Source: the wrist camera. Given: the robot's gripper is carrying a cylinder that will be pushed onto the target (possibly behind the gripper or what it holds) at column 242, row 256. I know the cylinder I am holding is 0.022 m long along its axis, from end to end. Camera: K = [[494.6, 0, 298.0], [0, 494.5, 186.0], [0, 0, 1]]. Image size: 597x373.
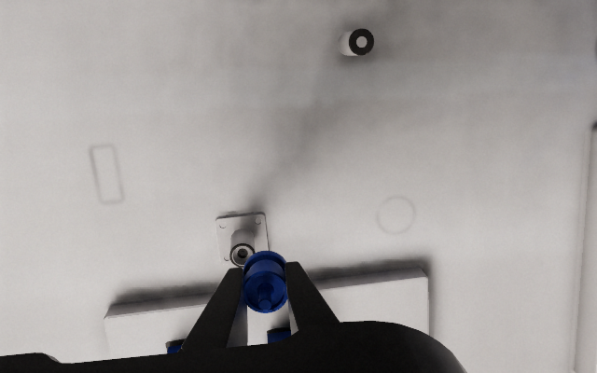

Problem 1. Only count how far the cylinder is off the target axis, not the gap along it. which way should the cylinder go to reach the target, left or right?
left

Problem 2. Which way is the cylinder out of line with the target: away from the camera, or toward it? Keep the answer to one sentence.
It is out of line away from the camera.

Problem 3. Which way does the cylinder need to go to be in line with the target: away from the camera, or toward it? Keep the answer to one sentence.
It needs to go toward the camera.

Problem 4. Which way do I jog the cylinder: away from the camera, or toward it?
toward

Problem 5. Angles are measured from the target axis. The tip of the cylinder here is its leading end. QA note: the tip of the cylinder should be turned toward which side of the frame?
Left
